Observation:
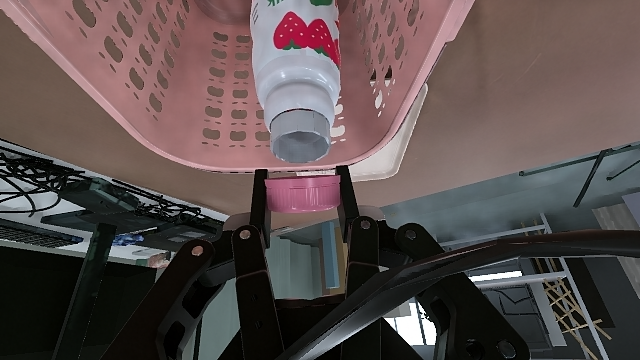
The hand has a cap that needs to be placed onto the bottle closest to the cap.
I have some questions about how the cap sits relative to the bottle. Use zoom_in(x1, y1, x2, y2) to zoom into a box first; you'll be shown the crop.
zoom_in(220, 70, 360, 210)
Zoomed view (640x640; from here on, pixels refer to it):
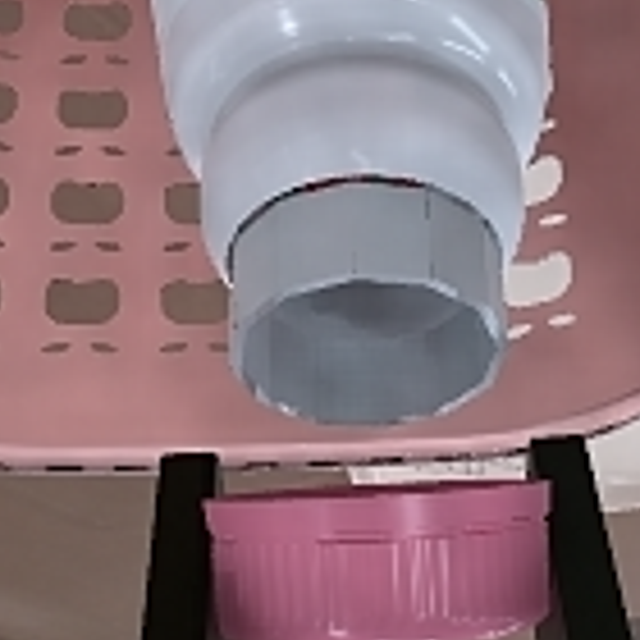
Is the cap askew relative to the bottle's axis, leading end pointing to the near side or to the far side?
near side
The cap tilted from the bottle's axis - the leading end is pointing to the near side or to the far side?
near side
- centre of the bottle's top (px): (369, 358)
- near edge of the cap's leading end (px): (379, 496)
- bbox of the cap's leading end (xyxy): [204, 478, 548, 501]
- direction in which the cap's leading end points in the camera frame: [-0.05, -1.00, -0.05]
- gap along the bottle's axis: 18.2 mm
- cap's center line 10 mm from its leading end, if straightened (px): (381, 567)
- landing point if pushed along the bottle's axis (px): (371, 357)
